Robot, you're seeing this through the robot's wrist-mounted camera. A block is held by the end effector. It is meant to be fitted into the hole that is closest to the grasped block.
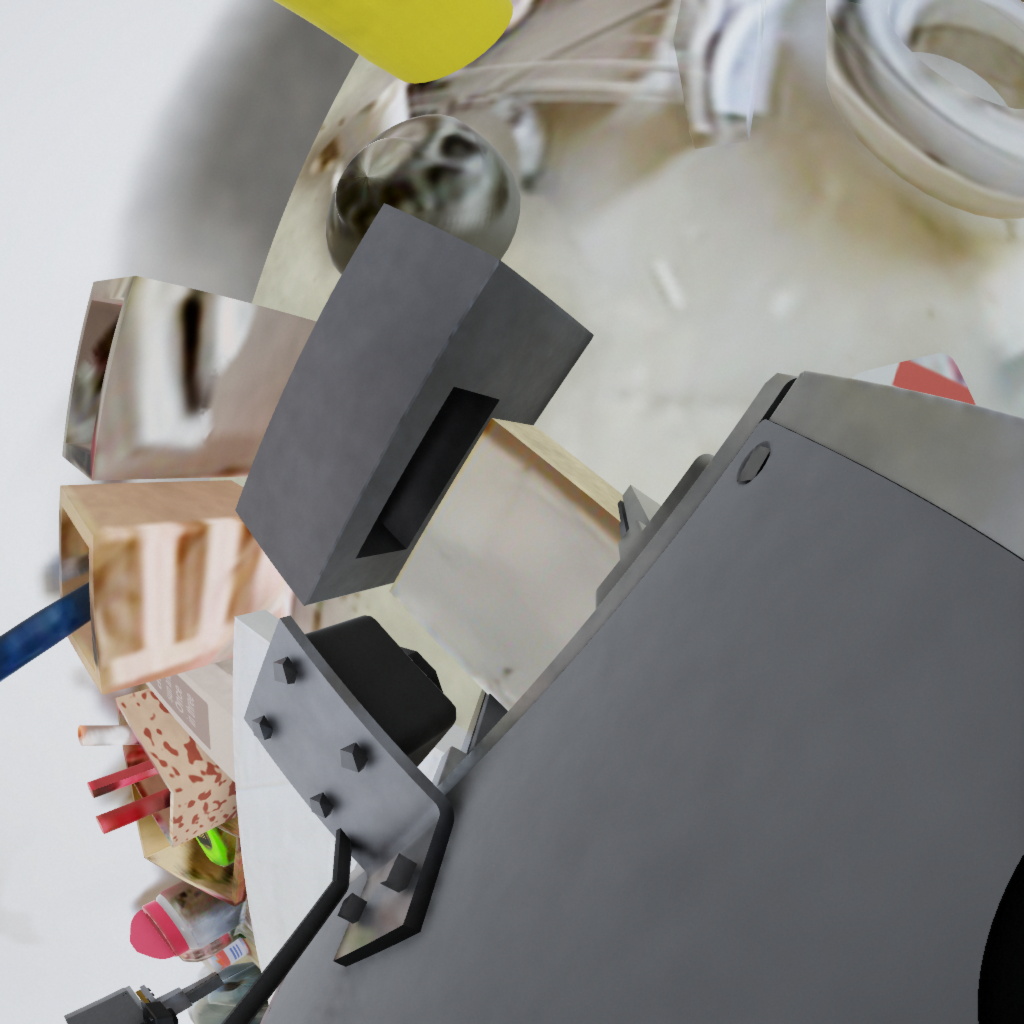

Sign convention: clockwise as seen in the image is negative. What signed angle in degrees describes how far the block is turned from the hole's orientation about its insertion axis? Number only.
2
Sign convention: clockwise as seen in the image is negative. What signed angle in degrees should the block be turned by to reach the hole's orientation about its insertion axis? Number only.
-2
